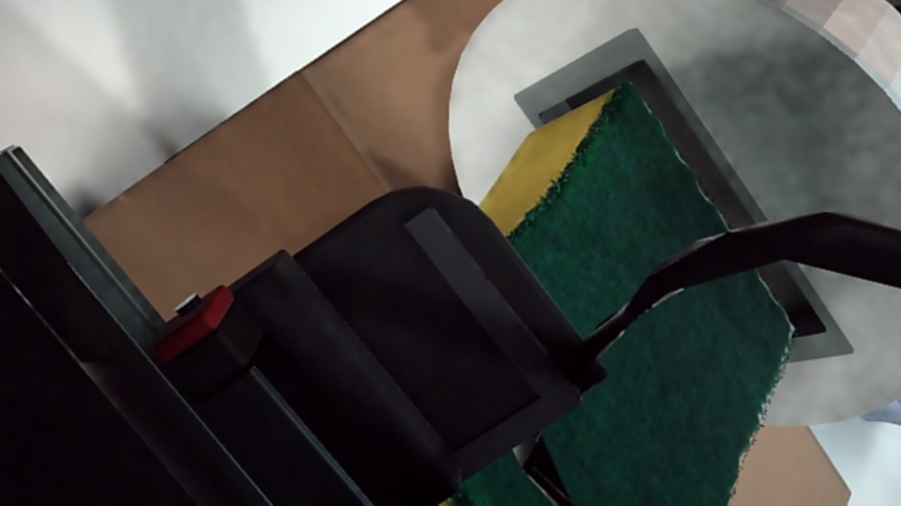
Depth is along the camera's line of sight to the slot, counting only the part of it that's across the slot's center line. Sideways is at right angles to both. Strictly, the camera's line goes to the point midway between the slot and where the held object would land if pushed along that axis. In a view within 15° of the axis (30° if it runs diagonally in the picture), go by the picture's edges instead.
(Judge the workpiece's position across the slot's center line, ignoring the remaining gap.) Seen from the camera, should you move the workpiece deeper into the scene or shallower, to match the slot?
Deeper

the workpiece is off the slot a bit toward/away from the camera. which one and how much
toward, 0.7 mm

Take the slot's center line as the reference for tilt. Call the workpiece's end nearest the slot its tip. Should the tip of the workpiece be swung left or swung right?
It should be swung right.

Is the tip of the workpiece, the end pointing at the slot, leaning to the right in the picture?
No

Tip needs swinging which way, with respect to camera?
Toward the camera.

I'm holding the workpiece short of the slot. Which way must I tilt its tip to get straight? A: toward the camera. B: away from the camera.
A

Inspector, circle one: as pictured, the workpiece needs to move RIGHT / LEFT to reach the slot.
Right

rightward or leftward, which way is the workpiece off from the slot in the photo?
leftward

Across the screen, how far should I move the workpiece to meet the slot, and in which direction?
1.6 mm to the right
